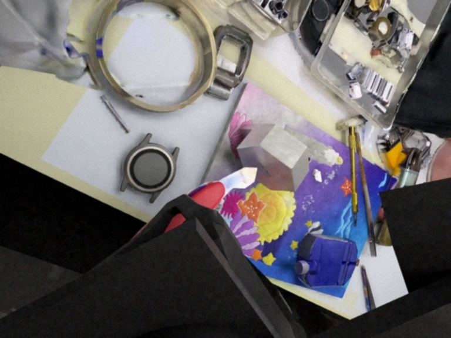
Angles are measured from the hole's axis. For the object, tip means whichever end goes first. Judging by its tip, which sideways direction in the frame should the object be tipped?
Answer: Left

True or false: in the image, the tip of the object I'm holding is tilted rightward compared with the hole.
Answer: True

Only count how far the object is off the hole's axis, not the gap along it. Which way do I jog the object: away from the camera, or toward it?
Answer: away

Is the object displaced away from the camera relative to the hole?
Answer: No

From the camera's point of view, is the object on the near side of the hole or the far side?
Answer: The near side.

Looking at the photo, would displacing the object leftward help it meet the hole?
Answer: No

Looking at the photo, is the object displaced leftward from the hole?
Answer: Yes
